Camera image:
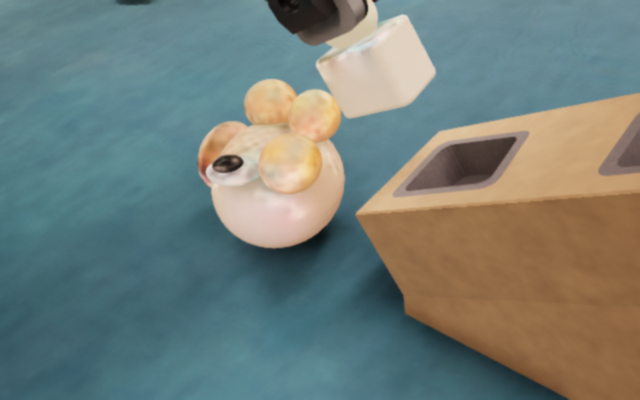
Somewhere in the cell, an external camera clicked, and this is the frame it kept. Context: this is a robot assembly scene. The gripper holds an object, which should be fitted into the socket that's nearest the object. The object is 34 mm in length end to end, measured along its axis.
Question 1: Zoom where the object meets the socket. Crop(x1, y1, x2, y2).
crop(270, 0, 540, 270)
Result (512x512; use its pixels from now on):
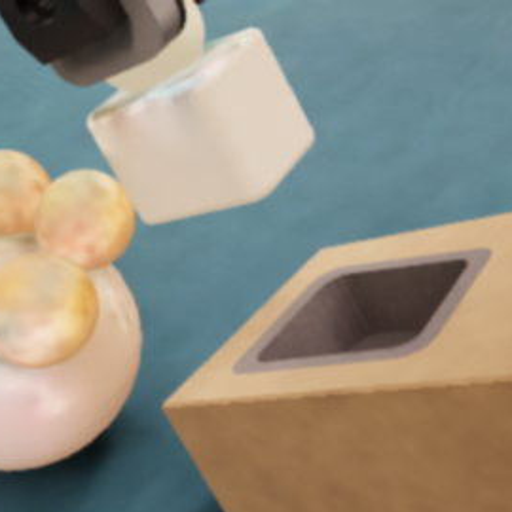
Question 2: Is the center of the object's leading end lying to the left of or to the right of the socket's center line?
left
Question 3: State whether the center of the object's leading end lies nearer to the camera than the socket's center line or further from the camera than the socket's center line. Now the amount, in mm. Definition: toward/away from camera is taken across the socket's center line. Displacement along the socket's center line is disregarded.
17 mm further
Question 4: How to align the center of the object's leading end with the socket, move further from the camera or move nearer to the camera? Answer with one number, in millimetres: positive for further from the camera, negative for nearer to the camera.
-17
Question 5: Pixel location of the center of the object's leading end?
(235, 181)
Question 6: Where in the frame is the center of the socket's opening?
(366, 308)
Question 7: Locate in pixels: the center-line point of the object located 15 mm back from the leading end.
(189, 97)
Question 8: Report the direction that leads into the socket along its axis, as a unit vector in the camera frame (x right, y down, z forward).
[0.50, 0.81, 0.31]
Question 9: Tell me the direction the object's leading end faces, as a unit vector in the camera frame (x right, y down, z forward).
[0.50, 0.80, 0.33]
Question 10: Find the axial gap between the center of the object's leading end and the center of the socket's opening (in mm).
22
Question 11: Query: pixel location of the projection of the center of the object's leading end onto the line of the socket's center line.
(298, 180)
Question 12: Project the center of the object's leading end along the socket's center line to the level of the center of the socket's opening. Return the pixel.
(300, 299)
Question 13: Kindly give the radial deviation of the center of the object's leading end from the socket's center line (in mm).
19
